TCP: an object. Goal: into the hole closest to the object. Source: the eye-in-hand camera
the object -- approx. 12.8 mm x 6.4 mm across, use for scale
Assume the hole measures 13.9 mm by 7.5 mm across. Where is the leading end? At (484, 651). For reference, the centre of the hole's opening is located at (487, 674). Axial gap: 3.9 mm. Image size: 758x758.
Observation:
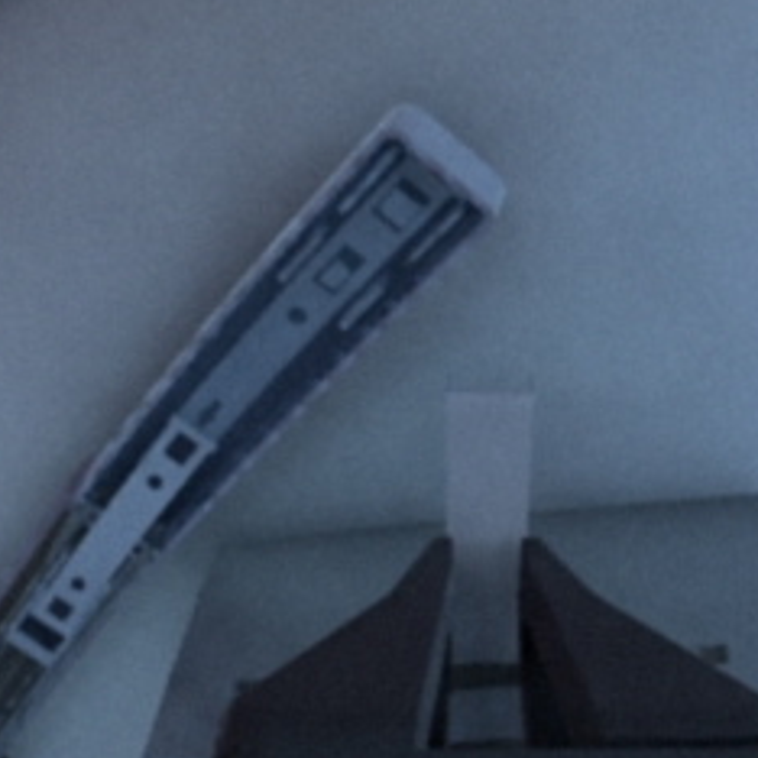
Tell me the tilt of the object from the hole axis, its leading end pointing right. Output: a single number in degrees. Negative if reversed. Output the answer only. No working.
-7
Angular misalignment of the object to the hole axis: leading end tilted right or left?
left
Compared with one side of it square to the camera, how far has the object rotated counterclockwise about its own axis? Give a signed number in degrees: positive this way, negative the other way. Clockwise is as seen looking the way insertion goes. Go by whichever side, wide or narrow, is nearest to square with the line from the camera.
0
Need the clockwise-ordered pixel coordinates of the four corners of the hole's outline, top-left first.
(449, 664), (526, 658), (527, 685), (447, 691)
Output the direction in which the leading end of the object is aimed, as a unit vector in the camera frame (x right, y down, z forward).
[-0.04, 0.80, 0.59]
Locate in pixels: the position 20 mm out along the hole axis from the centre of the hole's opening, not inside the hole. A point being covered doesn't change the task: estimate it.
(474, 581)
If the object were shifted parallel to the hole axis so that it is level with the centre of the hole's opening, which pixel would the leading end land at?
(486, 668)
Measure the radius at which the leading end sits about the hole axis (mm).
1.8 mm
